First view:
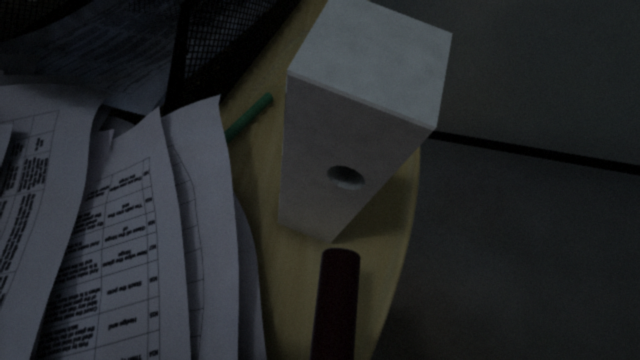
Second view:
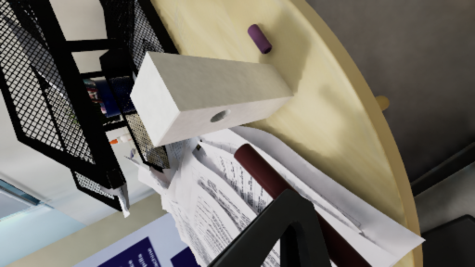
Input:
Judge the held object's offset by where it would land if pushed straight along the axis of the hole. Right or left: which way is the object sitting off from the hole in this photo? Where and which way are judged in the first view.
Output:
right

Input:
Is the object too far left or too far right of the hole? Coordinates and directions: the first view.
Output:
right

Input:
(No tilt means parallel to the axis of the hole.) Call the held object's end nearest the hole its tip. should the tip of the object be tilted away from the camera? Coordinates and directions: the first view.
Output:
yes

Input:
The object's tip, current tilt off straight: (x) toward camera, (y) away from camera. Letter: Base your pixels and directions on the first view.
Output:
x

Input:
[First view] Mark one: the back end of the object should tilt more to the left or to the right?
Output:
left

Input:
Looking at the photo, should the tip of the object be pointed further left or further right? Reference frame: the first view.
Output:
It should be pointed further right.

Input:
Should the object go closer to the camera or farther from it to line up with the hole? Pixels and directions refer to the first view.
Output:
Farther
